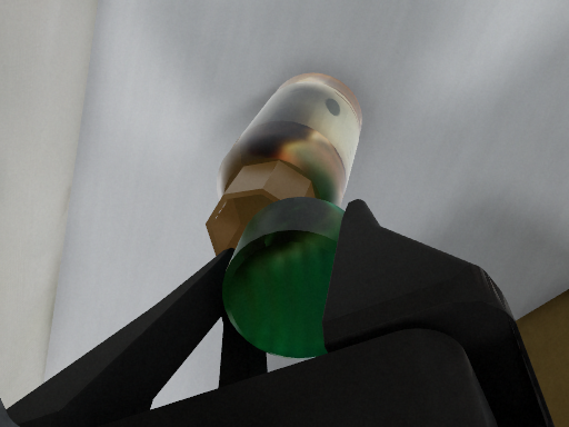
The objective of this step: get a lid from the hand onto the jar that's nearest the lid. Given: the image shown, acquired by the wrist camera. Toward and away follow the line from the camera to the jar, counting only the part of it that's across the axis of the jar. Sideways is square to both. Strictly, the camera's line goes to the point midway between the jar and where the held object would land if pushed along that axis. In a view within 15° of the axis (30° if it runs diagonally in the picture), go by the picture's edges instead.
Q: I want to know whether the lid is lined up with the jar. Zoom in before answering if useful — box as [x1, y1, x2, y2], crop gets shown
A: [150, 80, 470, 400]
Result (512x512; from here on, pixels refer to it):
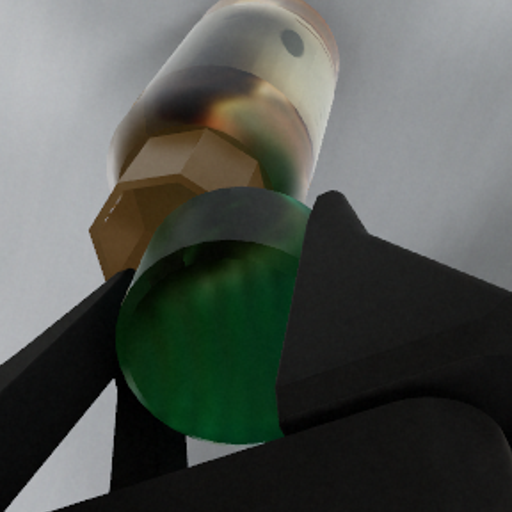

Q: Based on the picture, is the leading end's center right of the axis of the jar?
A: Yes

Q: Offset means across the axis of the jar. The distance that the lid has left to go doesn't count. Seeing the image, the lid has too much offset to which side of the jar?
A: The right

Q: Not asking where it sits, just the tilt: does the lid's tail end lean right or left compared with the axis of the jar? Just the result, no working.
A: Right

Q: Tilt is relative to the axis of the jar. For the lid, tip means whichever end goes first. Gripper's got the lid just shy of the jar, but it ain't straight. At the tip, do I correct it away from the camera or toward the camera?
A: Toward

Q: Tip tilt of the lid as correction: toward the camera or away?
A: As correction, the tip should be tilted 8° toward the camera.
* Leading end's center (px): (245, 282)
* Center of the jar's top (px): (169, 249)
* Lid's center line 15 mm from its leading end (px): (235, 327)
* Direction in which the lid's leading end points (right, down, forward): [0.12, -0.35, 0.93]
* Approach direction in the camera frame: [0.21, -0.45, 0.87]
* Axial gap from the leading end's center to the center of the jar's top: 5 mm
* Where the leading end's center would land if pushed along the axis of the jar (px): (250, 267)
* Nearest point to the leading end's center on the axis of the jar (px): (162, 264)
